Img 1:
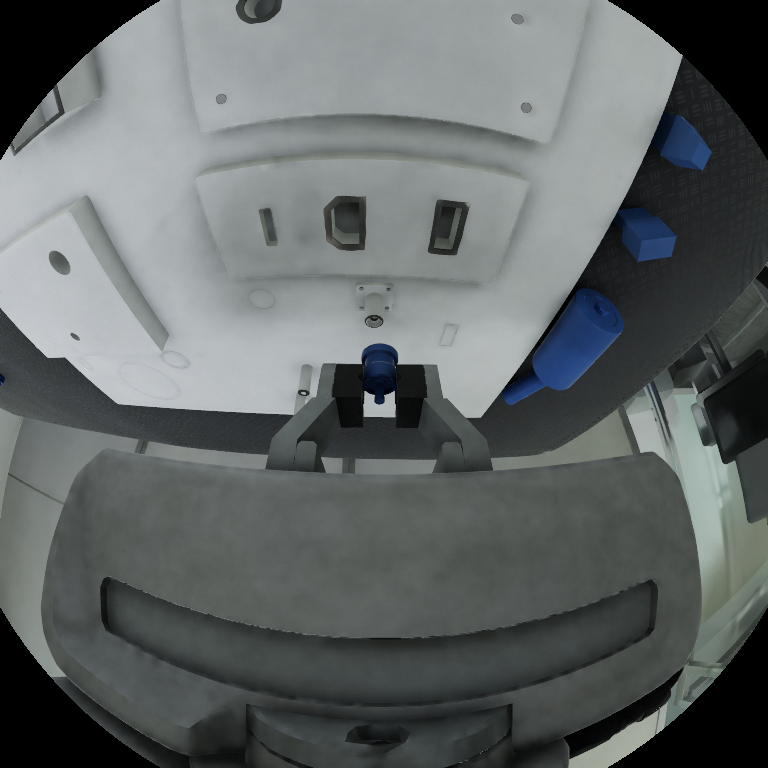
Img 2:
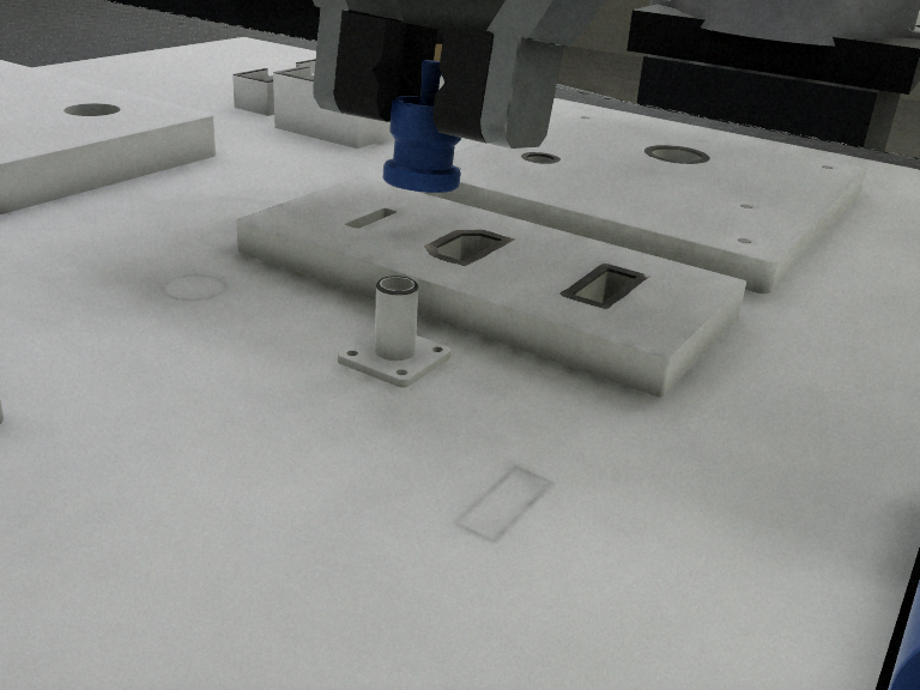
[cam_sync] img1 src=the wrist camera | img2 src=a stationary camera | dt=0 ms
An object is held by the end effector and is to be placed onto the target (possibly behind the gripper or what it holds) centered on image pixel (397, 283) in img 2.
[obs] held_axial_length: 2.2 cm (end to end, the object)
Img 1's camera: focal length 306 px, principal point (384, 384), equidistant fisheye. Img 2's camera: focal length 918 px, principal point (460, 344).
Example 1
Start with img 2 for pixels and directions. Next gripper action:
Tilt the object's tail end 3° to the left and 5° nearer to the camera, pivoting on its leading end. Shift the object 3.8 mm to the left and 1.2 mm nearer to the camera. Then push it straight on.
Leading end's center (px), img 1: (379, 355)
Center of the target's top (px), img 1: (374, 322)
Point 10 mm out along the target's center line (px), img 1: (373, 339)
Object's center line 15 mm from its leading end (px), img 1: (379, 385)
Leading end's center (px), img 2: (420, 183)
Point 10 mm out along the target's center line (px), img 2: (398, 236)
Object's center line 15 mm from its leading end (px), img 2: (428, 102)
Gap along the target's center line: 20.2 mm
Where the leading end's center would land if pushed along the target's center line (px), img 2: (416, 282)
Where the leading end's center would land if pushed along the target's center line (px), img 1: (379, 317)
